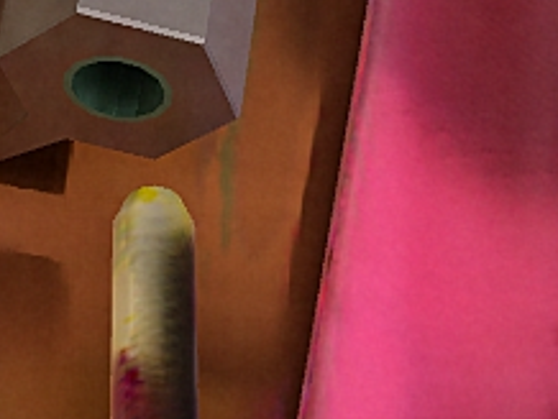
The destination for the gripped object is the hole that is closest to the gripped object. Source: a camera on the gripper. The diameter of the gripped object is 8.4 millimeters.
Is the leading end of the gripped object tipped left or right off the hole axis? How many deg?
left, 7.0 degrees

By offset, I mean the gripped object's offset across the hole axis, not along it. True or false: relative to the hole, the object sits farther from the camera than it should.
True

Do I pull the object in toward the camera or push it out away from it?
Pull it in toward the camera, 8 mm.

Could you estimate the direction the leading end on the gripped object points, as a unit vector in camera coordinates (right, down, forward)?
[-0.04, -0.80, 0.60]

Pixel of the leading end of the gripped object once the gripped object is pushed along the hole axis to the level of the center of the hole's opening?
(163, 141)

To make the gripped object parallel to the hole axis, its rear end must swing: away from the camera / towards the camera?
away

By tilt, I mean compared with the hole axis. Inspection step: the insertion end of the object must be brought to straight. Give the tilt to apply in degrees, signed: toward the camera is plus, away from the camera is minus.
9.6°

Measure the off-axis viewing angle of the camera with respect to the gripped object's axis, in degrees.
48.6 degrees

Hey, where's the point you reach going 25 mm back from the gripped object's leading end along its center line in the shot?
(154, 402)

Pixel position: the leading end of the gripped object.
(153, 205)

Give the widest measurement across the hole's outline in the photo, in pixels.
94 px

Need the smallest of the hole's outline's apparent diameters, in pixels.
54 px

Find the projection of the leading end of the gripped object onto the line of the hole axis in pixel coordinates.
(106, 155)
